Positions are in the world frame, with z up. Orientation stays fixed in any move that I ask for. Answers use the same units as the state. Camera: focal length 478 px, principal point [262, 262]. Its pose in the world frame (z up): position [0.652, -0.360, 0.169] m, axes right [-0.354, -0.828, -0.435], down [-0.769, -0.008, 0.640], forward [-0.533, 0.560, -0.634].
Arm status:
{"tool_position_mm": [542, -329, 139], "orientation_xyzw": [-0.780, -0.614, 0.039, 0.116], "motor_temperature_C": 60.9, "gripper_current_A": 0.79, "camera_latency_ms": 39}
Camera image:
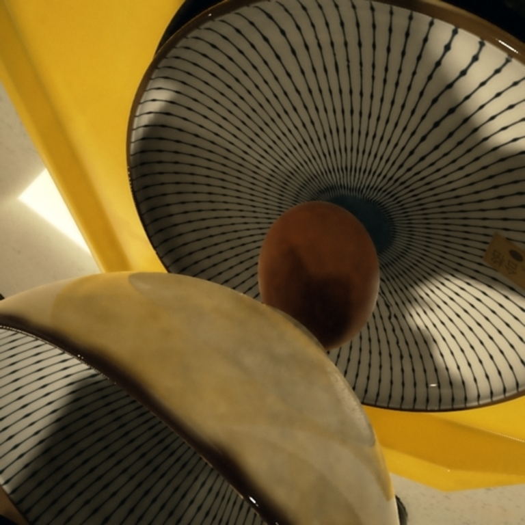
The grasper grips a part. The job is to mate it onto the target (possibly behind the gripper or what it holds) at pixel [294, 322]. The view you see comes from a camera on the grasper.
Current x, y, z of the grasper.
[542, -329, 139]
